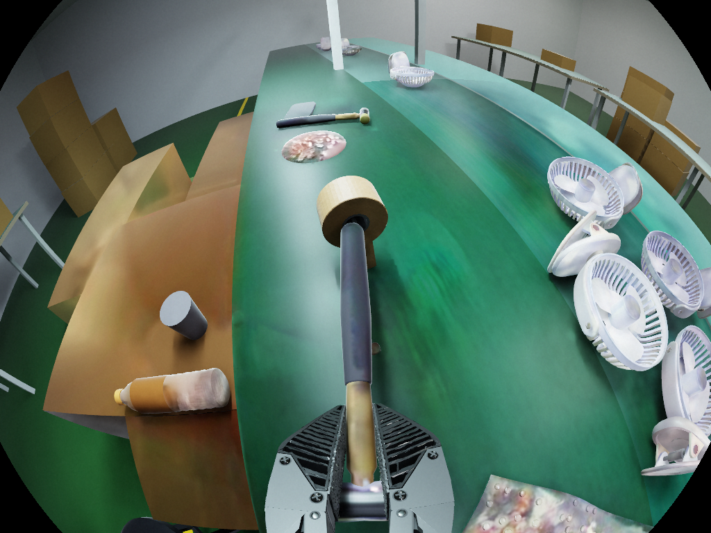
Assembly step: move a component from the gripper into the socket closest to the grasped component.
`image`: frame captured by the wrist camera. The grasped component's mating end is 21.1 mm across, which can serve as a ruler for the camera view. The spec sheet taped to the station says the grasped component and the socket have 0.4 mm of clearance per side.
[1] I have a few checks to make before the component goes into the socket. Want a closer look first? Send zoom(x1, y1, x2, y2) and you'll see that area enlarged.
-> zoom(300, 190, 410, 300)
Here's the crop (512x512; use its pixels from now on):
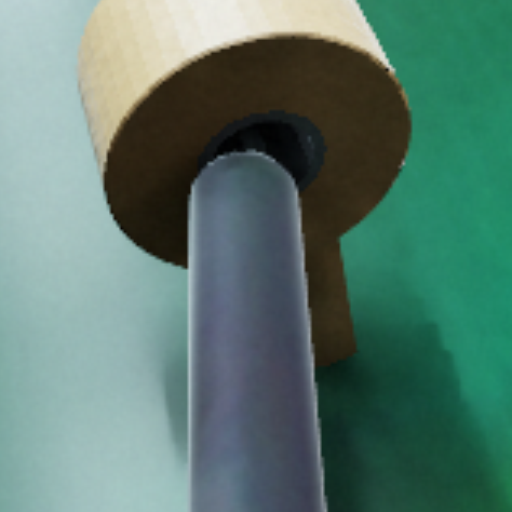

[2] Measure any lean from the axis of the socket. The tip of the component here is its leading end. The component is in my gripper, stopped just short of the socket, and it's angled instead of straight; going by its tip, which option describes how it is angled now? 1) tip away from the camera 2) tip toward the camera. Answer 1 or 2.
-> 1

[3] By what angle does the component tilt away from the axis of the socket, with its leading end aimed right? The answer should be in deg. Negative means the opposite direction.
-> 11

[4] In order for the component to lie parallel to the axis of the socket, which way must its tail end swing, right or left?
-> right

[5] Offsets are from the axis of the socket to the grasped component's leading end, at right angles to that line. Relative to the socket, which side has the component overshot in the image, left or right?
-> Left

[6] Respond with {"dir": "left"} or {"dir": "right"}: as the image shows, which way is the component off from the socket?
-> {"dir": "left"}

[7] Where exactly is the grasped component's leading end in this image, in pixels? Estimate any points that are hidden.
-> (243, 185)

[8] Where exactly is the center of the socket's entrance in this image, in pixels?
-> (261, 163)

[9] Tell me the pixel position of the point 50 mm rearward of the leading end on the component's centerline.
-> (250, 365)

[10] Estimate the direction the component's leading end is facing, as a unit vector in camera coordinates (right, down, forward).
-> [-0.03, -0.72, 0.70]

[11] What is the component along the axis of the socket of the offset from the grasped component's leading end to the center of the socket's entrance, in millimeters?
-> 5 mm

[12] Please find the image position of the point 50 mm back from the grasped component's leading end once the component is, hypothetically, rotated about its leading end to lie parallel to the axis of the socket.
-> (312, 375)

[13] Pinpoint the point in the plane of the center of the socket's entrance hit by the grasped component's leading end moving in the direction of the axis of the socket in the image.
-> (237, 168)

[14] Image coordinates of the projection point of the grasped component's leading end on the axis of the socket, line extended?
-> (268, 179)

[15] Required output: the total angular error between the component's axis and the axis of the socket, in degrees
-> 14°
